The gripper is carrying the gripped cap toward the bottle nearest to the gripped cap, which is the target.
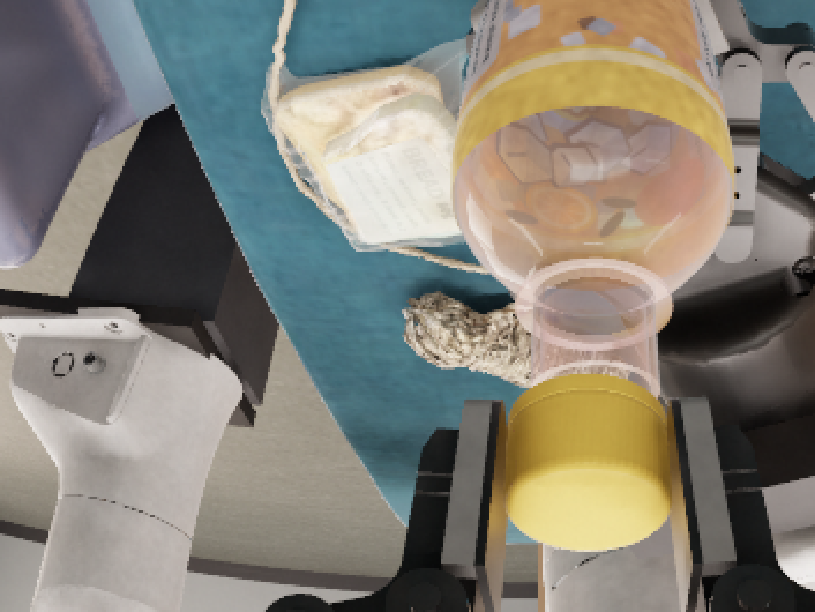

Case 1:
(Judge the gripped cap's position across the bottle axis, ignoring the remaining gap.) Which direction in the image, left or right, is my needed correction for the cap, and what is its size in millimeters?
Right, 1.6 mm
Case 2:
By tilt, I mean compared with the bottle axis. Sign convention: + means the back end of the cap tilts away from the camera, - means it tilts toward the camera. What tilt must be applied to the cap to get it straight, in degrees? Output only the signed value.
+14
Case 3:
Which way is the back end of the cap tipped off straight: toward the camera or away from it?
The back end is tipped toward the camera.
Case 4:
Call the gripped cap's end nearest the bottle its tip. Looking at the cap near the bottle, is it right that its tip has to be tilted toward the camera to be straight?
Yes
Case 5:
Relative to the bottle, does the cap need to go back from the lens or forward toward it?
Forward toward the lens, 2.6 mm.
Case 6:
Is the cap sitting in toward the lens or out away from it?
out
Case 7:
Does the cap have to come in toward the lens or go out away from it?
in
